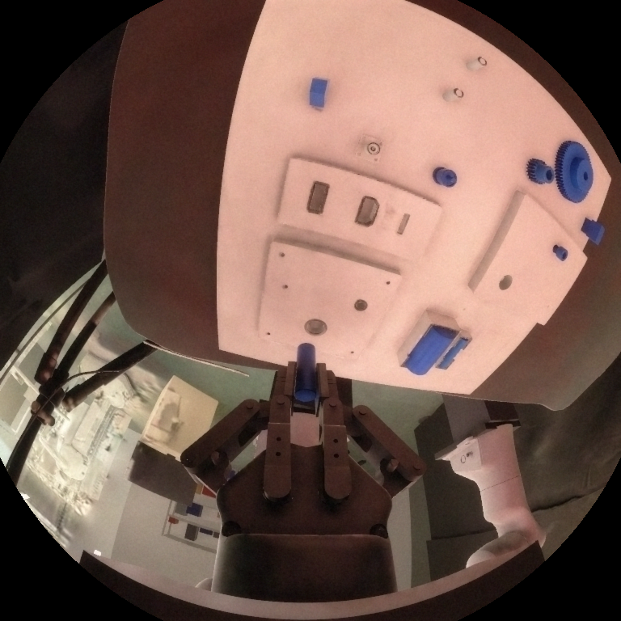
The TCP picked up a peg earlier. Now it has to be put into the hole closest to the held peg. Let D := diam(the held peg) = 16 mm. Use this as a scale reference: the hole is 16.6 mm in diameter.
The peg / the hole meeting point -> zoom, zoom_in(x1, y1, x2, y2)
zoom_in(240, 290, 370, 420)
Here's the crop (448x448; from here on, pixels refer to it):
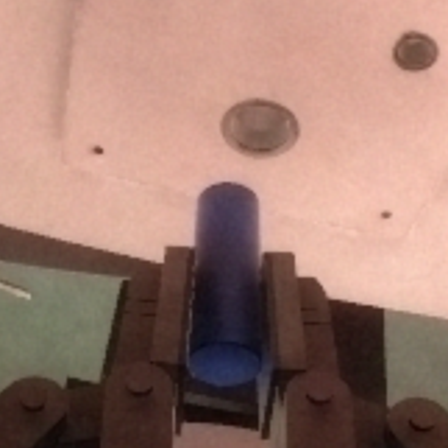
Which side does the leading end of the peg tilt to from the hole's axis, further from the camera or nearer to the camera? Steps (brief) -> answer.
Leading end at (228, 204)
30 mm back along its center line: (225, 295)
If it were straight, that would be at (215, 302)
The difference has a component of 6.7 px nearer to the camera
At about 2.55 px/mm, that's 6.7 / 2.55 = 2.6 mm
Its tail end leans asin(2.6 / 30) = 5° that way, so its leading end points further from the camera
So: further
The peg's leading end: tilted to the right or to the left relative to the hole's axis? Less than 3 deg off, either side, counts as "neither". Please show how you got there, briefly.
Leading end at (228, 204)
30 mm back along its center line: (225, 295)
If it were straight, that would be at (215, 302)
The difference has a component of 9.3 px to the right
At about 4.45 px/mm, that's 9.3 / 4.45 = 2.1 mm
Its tail end leans asin(2.1 / 30) = 4° that way, so its leading end points to the left
So: left
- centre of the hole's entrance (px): (260, 129)
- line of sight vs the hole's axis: 43 deg
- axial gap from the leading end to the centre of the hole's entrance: 31.1 mm
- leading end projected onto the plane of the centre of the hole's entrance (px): (238, 121)
